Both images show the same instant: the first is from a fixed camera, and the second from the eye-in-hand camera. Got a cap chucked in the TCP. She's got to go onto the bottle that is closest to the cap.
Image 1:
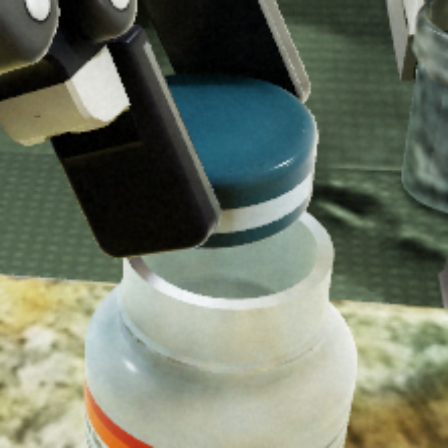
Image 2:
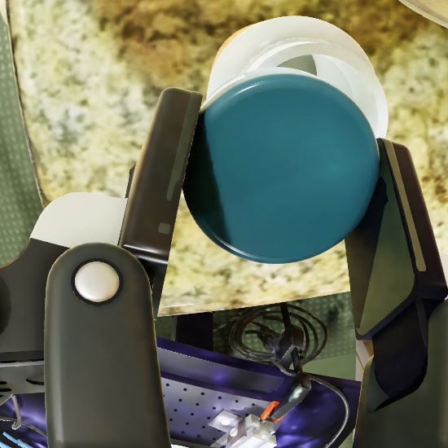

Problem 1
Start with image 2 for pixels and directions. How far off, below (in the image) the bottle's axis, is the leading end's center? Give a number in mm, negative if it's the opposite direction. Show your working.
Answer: Leading end at [274, 156], bottle at [314, 122]
Gap along the axis ≈ 5.1 mm
Pushed straight on, it lands at [272, 150]
Its miss has a component of 26.1 px toward the bottom of the picture
Scale that way ≈ 4.26 px/mm
Offset = 26.1 / 4.26 = 6.1 mm
=> 6.1
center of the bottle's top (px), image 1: [226, 244]
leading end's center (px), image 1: [199, 187]
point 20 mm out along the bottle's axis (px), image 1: [234, 147]
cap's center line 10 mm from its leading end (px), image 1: [202, 140]
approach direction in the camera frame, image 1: [0.09, 0.80, 0.60]
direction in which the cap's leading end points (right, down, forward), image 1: [0.10, 0.80, 0.60]
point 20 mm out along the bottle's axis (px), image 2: [338, 145]
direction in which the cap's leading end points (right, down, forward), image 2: [-0.16, -0.33, 0.93]
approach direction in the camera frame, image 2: [-0.16, -0.32, 0.93]
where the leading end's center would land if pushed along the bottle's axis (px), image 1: [198, 210]
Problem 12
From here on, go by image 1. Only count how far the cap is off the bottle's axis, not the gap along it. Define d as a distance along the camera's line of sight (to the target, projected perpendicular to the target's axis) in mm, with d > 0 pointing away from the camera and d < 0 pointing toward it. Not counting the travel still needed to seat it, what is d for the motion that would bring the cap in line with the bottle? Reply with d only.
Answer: -10.2
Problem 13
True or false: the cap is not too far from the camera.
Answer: False
